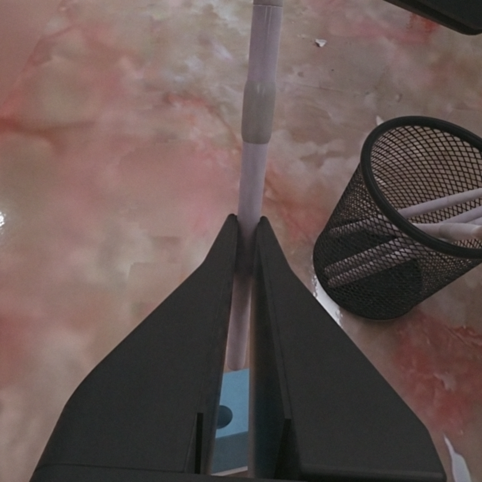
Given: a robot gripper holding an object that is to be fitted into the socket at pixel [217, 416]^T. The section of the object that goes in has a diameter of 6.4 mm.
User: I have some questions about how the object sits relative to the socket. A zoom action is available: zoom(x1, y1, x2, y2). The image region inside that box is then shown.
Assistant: zoom(140, 270, 340, 470)
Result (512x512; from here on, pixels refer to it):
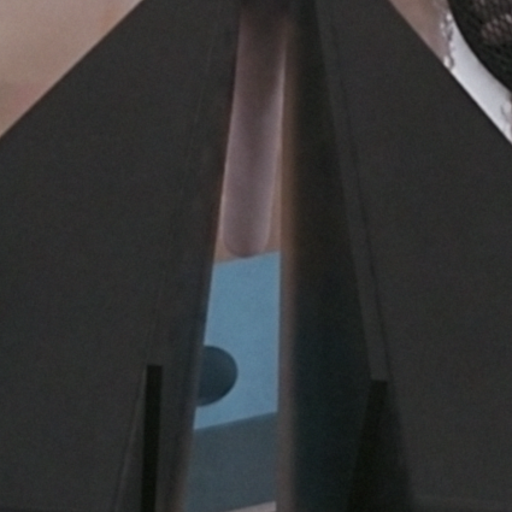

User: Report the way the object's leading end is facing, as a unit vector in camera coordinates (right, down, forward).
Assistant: [-0.08, 0.89, 0.44]

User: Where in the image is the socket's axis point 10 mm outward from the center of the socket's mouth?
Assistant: (191, 325)

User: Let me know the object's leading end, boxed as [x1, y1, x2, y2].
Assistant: [222, 238, 262, 266]

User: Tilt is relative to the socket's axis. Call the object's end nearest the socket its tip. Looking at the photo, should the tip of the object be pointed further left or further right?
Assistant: It should be pointed further right.

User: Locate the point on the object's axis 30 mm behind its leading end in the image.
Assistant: (260, 65)

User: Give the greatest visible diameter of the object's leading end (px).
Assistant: 40 px

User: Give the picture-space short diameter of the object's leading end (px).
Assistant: 28 px

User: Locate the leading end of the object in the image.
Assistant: (242, 252)

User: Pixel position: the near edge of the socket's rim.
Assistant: (203, 406)

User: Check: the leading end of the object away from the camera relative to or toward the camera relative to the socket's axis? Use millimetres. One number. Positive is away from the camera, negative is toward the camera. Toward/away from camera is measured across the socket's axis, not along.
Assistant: -6.3

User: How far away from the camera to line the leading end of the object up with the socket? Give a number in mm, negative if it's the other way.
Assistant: 6.3

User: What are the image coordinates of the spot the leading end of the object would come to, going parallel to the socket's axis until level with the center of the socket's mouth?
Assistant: (261, 398)

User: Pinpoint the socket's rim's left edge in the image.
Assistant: (161, 381)

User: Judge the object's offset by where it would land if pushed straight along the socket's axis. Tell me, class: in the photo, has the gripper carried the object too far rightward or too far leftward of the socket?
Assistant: It has carried it too far rightward.

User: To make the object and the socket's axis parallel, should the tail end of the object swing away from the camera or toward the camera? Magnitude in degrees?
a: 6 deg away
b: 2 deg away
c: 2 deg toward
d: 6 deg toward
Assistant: b

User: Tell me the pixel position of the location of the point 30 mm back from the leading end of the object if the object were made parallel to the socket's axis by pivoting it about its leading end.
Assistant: (218, 63)

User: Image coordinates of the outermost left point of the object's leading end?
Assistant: (222, 253)

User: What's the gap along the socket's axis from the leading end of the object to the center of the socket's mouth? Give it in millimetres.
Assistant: 27.7 mm
